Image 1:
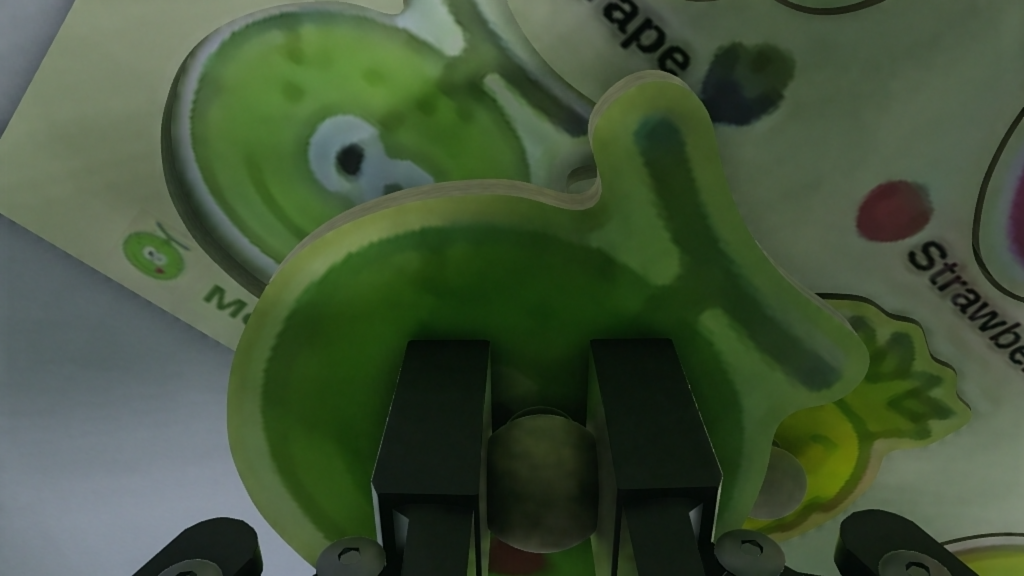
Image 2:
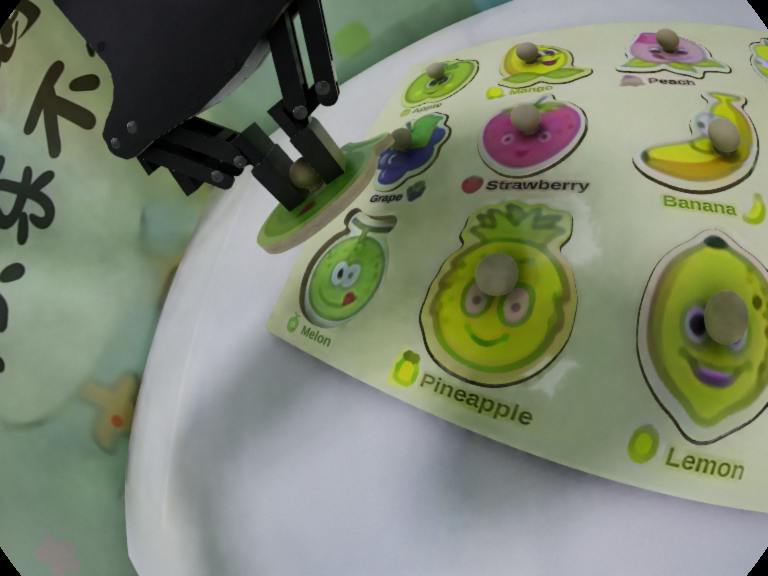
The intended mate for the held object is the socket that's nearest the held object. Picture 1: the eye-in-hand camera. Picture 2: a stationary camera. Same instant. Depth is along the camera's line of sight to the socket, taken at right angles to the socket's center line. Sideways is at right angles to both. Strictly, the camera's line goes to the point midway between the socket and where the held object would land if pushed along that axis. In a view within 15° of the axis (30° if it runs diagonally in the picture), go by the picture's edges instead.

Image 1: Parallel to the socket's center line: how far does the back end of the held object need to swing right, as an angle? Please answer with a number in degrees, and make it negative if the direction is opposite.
-2

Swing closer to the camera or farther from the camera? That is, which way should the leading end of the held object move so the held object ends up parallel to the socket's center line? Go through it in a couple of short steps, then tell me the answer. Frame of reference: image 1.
If it were straight, the held object would be seen about 46° from end-on
It's seen about 33° from end-on
Its back end leans 46 - 33 = 13° closer to the camera, so its leading end points farther from the camera
=> closer
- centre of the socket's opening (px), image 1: (389, 169)
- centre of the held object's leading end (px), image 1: (541, 383)
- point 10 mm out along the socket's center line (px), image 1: (374, 212)
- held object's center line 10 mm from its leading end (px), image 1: (544, 446)
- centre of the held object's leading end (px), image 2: (326, 189)
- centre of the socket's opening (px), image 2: (344, 261)
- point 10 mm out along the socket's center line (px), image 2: (329, 250)
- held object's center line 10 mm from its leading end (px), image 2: (309, 169)
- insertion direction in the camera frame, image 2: [0.58, 0.42, 0.70]
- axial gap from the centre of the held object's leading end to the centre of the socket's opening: 35.4 mm
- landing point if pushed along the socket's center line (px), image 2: (382, 239)
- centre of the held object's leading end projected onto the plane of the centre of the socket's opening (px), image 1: (552, 189)
